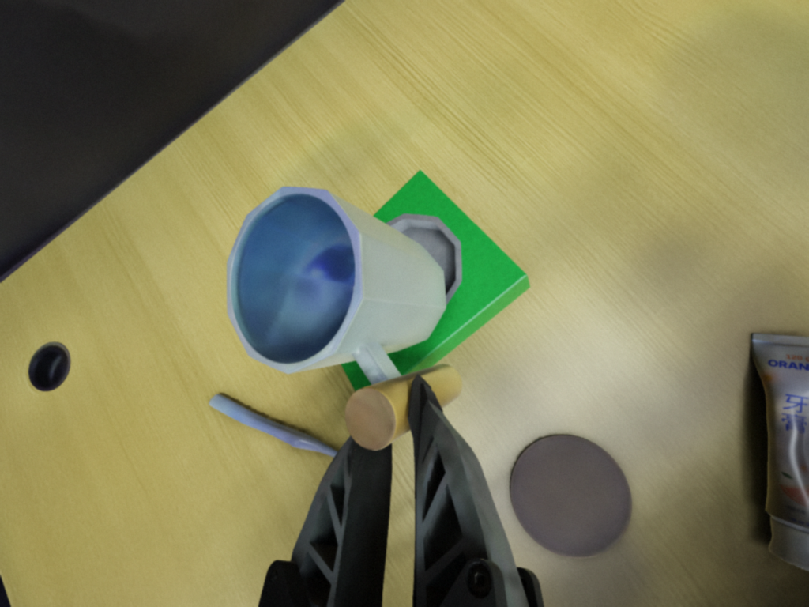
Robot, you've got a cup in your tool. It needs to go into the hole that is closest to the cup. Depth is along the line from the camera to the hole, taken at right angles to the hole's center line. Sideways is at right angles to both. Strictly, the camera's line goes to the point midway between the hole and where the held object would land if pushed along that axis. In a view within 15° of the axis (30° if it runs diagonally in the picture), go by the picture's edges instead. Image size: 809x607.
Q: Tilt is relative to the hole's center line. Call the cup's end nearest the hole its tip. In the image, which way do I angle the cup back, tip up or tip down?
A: Tip down

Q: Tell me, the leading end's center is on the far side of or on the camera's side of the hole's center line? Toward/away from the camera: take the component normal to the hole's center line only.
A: Camera's side

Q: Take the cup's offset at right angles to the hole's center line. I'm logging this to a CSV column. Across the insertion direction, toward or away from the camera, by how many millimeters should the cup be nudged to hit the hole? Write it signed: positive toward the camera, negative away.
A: -11.7

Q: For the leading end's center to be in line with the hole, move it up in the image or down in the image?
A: Up

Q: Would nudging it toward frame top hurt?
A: No

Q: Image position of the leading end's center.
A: [395, 295]

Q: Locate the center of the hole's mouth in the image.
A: [402, 270]

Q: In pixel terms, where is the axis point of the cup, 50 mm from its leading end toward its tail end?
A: [355, 288]

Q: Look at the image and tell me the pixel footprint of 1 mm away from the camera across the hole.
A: 1.1

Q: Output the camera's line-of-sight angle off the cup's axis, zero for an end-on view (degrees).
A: 28.4 degrees

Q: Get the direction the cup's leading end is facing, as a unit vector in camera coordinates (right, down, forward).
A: [0.44, 0.05, 0.89]

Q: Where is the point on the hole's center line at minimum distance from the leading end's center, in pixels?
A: [397, 266]

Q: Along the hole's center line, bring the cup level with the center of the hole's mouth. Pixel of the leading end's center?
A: [400, 298]
